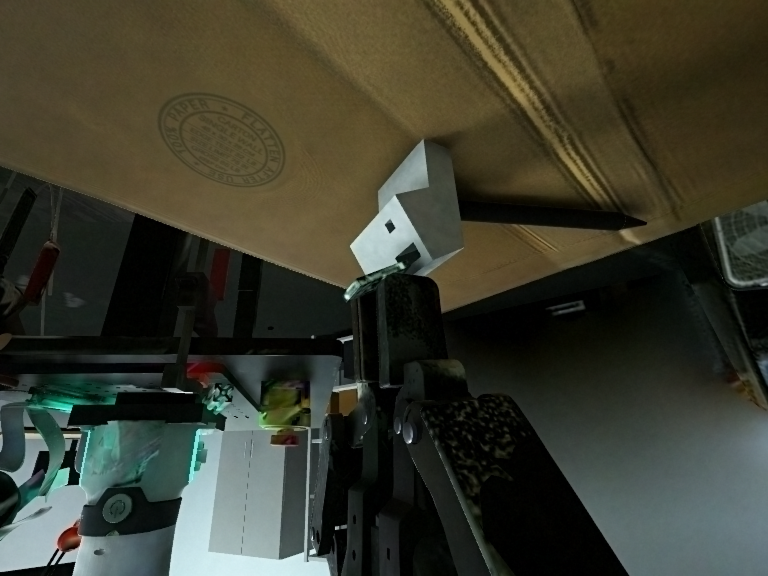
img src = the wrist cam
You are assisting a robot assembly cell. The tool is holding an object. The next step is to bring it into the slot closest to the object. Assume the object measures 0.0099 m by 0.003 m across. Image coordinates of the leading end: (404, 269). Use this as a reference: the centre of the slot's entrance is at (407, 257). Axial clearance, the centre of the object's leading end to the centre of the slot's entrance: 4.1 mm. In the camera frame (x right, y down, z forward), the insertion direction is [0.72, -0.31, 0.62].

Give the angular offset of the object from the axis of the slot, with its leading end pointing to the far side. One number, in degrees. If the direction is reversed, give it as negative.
-6.3
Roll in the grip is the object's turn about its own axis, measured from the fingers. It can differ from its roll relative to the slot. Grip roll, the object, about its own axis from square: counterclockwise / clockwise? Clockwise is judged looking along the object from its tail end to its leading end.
Counterclockwise
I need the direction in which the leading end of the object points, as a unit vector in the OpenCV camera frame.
[0.78, -0.33, 0.53]
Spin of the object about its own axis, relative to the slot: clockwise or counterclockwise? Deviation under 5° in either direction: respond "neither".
Counterclockwise
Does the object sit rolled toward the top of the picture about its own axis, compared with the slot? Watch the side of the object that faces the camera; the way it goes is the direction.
Yes
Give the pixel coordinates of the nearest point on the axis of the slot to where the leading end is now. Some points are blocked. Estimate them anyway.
(400, 260)
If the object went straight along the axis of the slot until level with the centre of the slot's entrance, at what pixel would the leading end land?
(411, 266)
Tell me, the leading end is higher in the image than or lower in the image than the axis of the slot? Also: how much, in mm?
Lower, 4.0 mm
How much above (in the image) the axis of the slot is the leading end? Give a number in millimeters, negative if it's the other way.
-4.0
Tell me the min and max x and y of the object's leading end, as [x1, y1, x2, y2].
[397, 259, 411, 280]
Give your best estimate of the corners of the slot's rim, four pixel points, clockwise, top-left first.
(394, 258), (413, 242), (421, 256), (402, 271)
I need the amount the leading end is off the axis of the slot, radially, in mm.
4.0 mm
